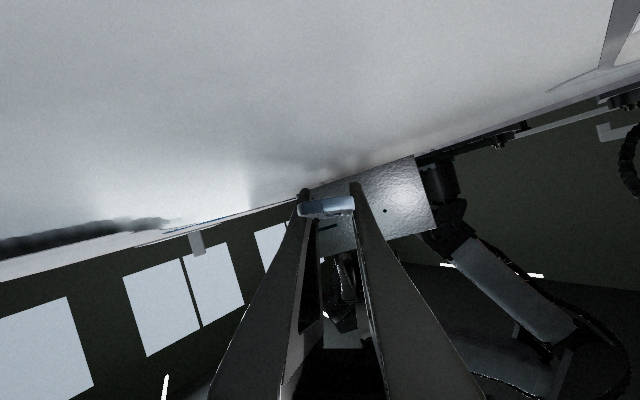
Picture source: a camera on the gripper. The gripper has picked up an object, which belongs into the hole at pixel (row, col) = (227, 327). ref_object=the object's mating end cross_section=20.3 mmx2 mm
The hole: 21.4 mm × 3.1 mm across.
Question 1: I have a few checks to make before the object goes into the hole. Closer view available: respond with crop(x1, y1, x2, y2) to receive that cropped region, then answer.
crop(290, 170, 390, 270)
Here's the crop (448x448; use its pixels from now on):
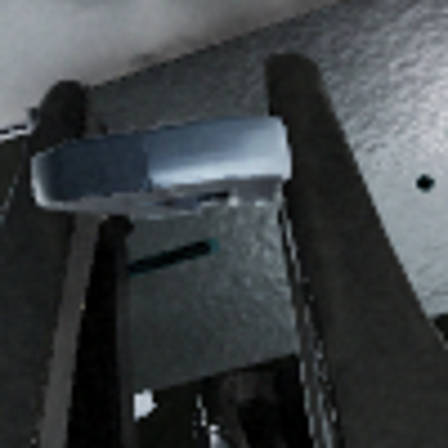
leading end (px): (224,200)
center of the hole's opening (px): (166,259)
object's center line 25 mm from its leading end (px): (217,196)

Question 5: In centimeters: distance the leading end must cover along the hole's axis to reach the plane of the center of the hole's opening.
Can't tell exactly from this far: about 1.80 to 4.00 cm. A closer look would help.
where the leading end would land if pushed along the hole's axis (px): (233,186)
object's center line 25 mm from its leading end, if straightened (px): (210,221)

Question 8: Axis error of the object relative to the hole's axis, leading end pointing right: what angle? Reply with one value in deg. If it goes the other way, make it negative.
-2.5

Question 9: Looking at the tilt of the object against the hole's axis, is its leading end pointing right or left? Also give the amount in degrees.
2.5° left

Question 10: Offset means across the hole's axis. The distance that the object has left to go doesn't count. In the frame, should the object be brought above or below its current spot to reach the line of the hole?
Below

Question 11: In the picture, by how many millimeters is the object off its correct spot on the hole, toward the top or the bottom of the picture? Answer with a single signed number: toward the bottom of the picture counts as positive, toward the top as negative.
-17.5 mm

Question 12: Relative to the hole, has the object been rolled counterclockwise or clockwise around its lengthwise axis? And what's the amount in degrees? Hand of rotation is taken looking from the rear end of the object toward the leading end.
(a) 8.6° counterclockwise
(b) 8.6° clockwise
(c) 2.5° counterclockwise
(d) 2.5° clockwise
b

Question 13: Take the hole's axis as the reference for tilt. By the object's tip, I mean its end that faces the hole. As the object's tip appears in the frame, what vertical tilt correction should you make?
Tip tilted up

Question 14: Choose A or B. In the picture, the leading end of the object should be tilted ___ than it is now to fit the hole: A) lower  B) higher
B

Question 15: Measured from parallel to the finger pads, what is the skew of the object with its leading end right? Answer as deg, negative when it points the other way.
-0.3

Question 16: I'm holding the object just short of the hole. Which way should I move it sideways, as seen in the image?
Left.
